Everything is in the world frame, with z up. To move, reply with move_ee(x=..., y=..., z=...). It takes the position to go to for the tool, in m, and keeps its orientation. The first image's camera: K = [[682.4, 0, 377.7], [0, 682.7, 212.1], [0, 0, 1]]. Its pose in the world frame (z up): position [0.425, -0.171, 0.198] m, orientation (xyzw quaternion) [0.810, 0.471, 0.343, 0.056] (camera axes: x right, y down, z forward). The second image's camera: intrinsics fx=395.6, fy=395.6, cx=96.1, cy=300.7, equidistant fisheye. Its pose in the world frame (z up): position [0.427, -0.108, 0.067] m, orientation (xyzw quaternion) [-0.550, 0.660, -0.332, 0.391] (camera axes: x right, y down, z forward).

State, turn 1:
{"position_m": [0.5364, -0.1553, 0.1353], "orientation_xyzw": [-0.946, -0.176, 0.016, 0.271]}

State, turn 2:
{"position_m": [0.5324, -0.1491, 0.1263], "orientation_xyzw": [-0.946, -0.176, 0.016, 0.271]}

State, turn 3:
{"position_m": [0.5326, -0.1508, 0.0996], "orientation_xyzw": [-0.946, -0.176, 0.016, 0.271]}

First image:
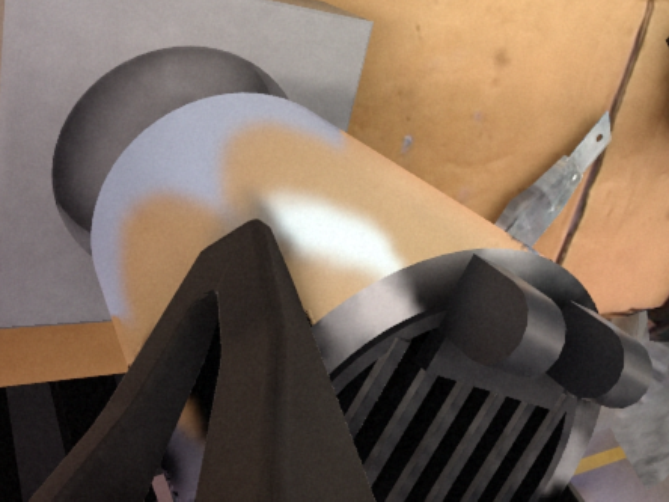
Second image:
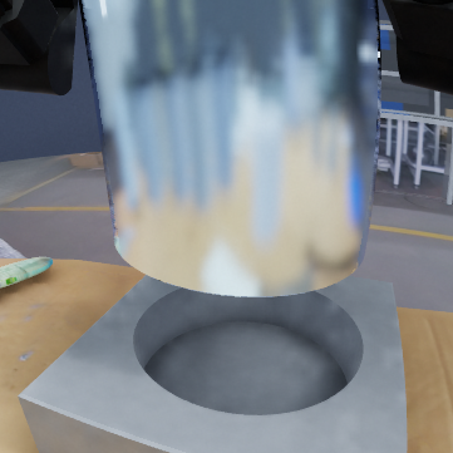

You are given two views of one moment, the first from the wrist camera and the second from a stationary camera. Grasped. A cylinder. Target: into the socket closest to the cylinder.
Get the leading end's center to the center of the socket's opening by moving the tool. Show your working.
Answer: Now at [0.5326, -0.1508, 0.0996]
Move by [-0.0064, -0.0015, -0.0358]
x: 0.5326 - 0.0064 = 0.5262
y: -0.1508 - 0.0015 = -0.1523
z: 0.0996 - 0.0358 = 0.0638
Final answer: move_ee(x=0.5262, y=-0.1523, z=0.0638)
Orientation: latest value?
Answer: [-0.946, -0.176, 0.016, 0.271]
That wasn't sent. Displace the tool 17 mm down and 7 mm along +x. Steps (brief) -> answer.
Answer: Now at [0.5326, -0.1508, 0.0996]
Move by [0.0070, 0.0000, -0.0170]
x: 0.5326 + 0.0070 = 0.5396
y: -0.1508 + 0.0000 = -0.1508
z: 0.0996 - 0.0170 = 0.0826
Final answer: move_ee(x=0.5396, y=-0.1508, z=0.0826)
